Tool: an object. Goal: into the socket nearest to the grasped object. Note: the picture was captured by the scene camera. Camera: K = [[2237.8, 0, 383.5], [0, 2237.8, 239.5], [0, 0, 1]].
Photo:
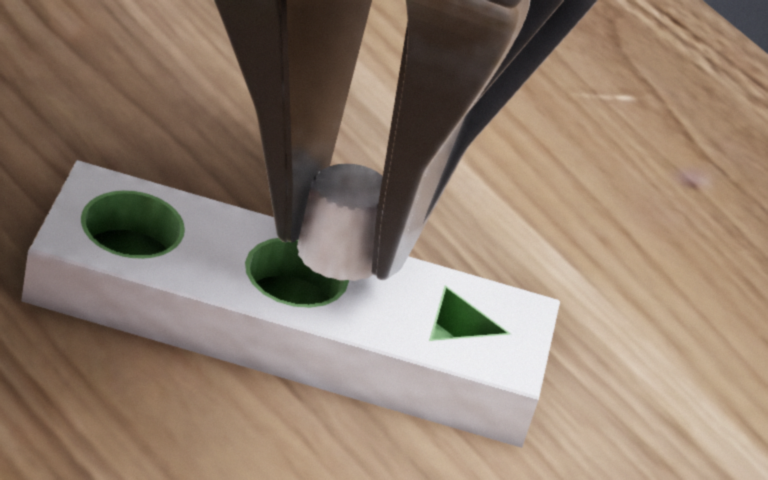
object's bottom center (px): (342, 252)
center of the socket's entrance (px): (297, 271)
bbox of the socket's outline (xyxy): [249, 240, 344, 304]
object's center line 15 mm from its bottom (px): (351, 189)
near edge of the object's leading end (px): (336, 279)
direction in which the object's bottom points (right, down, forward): [-0.13, 0.79, 0.60]
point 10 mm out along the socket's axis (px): (306, 233)
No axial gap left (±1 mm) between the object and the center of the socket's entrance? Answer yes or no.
no
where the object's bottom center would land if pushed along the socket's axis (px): (333, 291)
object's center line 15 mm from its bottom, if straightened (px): (357, 192)
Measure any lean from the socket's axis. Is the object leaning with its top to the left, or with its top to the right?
Top to the left
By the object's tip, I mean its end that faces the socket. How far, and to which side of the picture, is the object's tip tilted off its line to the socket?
4.6° to the right
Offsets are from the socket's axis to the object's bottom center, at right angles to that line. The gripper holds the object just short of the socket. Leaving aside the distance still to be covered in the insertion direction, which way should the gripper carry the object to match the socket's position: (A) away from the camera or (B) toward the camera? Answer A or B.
A
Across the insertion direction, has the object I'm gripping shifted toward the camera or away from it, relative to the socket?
It has shifted toward the camera.
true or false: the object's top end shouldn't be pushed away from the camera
true
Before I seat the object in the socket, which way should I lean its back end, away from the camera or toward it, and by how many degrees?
Toward the camera, by 2.1 degrees.
